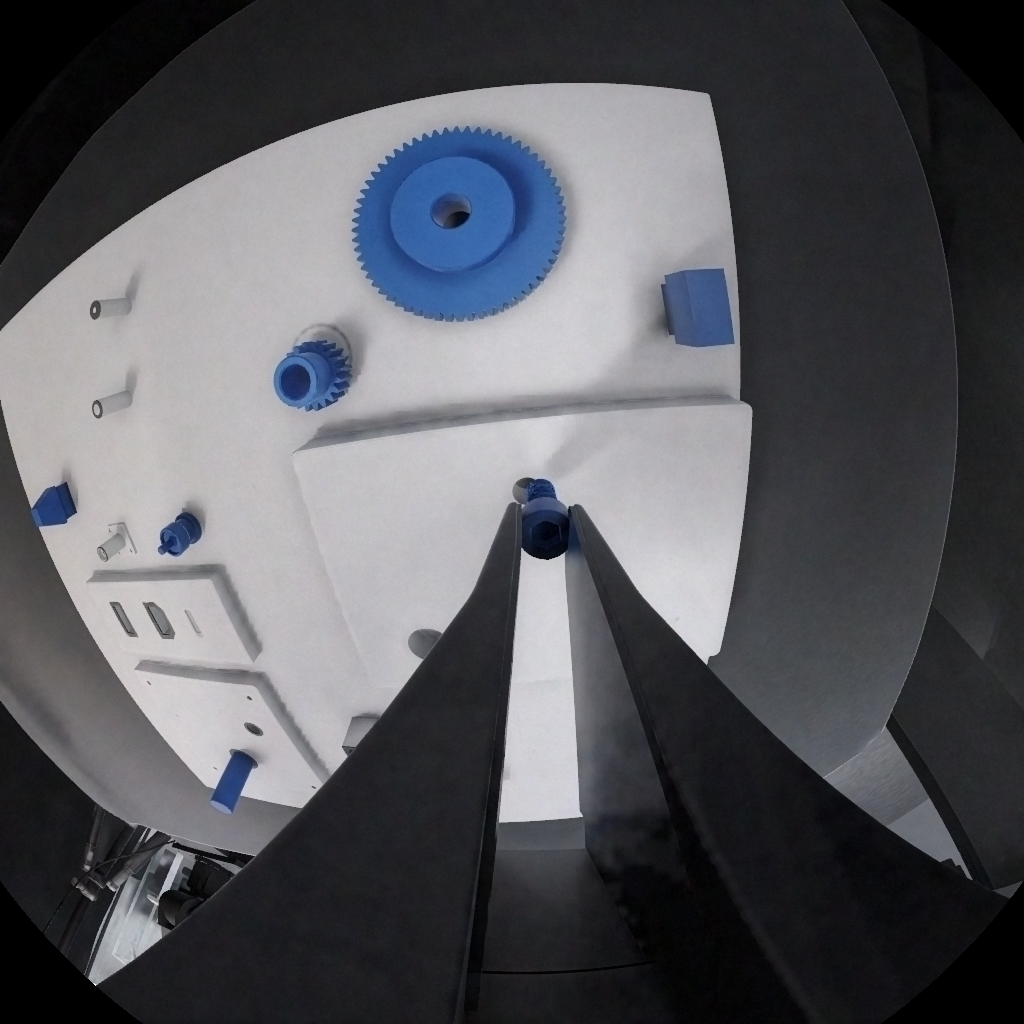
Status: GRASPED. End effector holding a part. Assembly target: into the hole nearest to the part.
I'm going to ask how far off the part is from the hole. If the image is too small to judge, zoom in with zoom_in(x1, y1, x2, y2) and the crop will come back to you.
zoom_in(470, 440, 610, 580)
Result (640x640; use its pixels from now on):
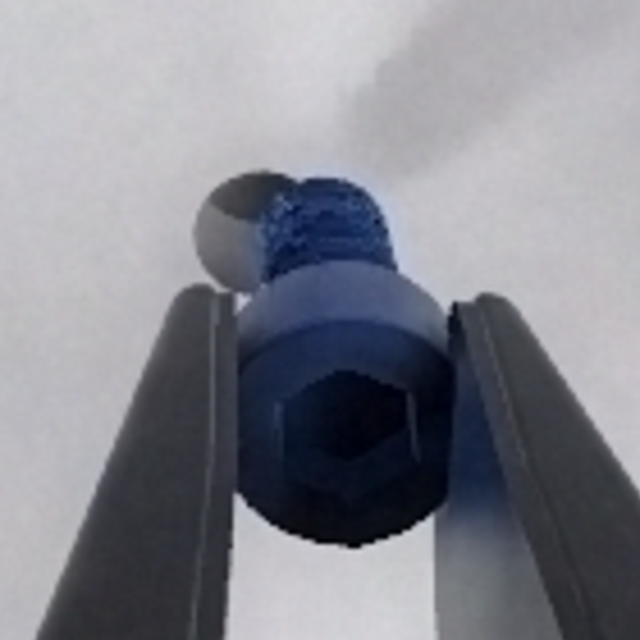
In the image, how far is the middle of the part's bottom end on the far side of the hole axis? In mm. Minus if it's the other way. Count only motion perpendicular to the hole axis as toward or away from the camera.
-3
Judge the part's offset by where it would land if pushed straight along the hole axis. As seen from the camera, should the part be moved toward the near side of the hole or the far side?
far
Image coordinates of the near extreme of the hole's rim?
(254, 172)
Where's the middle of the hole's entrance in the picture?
(261, 235)
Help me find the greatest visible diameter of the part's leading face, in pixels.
135
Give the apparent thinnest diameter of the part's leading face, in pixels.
123
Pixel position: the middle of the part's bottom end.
(321, 236)
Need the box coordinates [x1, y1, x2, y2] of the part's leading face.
[254, 172, 388, 297]
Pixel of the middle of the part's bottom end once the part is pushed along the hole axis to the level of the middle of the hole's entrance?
(314, 185)
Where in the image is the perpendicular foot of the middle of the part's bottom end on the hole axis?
(265, 288)
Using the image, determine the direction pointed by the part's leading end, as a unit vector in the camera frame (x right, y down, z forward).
[0.02, -0.40, 0.92]
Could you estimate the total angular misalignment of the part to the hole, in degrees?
1
